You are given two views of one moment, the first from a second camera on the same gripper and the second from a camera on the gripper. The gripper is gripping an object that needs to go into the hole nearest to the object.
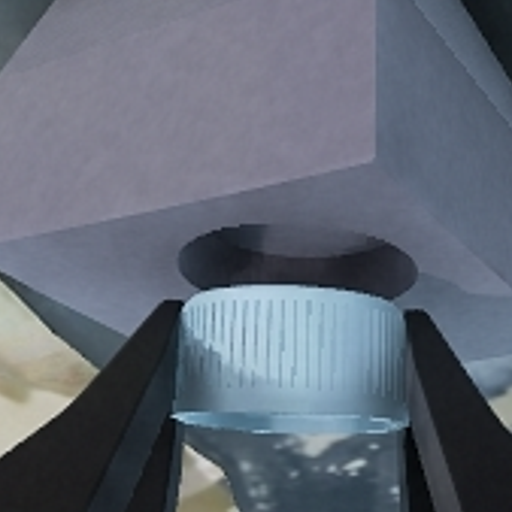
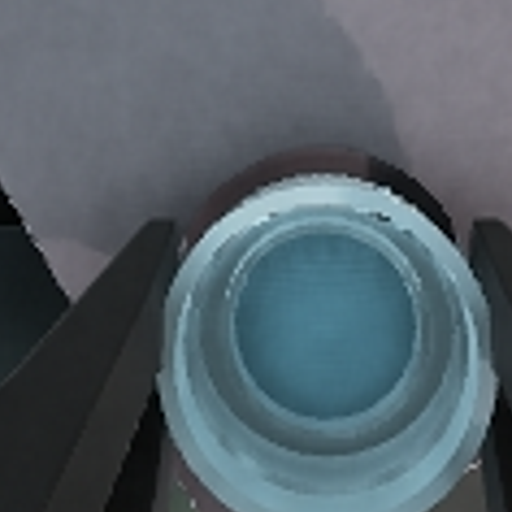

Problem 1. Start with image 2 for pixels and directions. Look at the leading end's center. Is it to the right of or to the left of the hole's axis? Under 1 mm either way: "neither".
neither
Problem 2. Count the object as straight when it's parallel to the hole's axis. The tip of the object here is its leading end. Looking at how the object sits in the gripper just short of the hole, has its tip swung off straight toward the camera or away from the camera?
Its tip has swung 8° away from the camera.
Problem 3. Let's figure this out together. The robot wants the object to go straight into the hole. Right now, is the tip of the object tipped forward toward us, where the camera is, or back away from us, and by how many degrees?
Back away from us, 8 degrees.
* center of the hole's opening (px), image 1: [296, 273]
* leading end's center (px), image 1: [293, 309]
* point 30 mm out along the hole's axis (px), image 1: [288, 485]
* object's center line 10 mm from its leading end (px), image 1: [291, 380]
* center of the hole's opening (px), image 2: [321, 296]
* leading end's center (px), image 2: [324, 316]
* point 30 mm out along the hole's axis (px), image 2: [326, 427]
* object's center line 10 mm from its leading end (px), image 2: [325, 341]
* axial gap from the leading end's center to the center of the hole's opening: 5.4 mm
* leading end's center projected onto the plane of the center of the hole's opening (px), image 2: [324, 298]
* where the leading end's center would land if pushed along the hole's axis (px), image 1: [294, 272]
